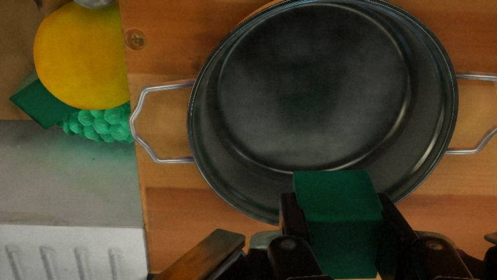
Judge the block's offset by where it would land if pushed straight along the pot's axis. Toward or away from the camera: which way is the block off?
Away from the camera
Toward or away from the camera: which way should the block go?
Toward the camera
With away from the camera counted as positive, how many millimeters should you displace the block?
-31.3 mm
